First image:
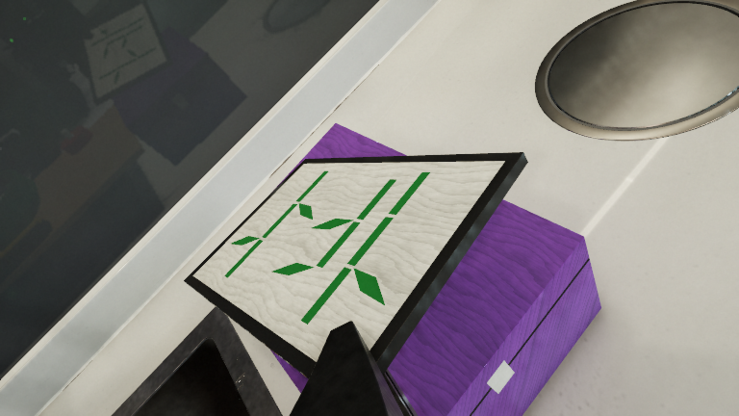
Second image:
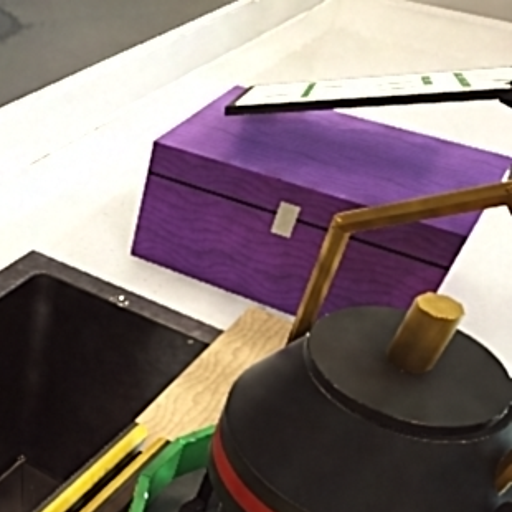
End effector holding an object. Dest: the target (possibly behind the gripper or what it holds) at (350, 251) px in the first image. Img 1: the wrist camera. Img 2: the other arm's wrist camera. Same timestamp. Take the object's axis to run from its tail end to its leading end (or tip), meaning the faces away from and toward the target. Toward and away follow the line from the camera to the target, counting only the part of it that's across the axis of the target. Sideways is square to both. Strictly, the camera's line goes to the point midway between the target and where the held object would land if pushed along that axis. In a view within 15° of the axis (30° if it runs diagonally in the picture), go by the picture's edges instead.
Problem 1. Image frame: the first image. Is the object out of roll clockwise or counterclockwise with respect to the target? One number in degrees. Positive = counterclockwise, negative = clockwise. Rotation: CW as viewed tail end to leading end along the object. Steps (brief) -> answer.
Across its leading end, its midline runs from [243, 328] to [388, 163]
Matched to the target, that would run from [235, 318] to [401, 165]
So it's rolled about 12° counterclockwise
So: +12
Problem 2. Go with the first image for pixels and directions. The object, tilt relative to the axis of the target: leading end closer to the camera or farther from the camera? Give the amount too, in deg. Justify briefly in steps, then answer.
If it were straight, the object would be seen about 47° from end-on
It's seen about 63° from end-on
Its tail end leans 63 - 47 = 16° farther from the camera, so its leading end points closer to the camera
So: Closer, 16°
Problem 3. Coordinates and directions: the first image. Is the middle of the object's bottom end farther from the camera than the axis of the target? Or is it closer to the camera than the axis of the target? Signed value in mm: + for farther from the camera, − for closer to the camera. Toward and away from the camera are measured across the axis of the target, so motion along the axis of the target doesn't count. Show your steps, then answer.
The first image: leading end at [323, 237], target at [350, 251]
The second image: leading end at [380, 95], target at [334, 148]
Let g be the gap along the axis, d the offset away from the first image's camera, and s the offset downward in the first image
s ≈ 4.6 mm
In the first image it looks 16.1 mm out along the axis: 0.69 g + 0.73 d - 0.01 s = 16.1
In the second image it looks 15.5 mm across the axis (right is positive): -0.98 d - 0.22 s = 15.5
Solving: g = 41.2 mm, d = -16.8 mm
So: -16.8
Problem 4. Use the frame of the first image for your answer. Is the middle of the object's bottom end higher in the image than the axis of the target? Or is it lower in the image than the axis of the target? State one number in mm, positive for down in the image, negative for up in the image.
+4.6
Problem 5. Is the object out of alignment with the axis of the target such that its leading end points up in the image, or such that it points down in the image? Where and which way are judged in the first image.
Down
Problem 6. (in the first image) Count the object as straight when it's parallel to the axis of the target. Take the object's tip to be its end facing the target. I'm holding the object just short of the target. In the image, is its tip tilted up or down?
Down
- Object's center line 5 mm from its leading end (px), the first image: [318, 231]
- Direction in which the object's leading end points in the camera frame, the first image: [0.52, 0.71, 0.47]
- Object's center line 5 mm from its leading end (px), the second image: [382, 86]
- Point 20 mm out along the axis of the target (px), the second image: [345, 119]
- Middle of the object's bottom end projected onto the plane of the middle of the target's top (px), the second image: [354, 157]
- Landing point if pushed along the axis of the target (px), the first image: [359, 270]
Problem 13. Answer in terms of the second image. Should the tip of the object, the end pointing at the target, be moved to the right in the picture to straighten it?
No
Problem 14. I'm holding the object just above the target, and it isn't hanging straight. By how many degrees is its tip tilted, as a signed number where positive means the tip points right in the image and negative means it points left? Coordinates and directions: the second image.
13°
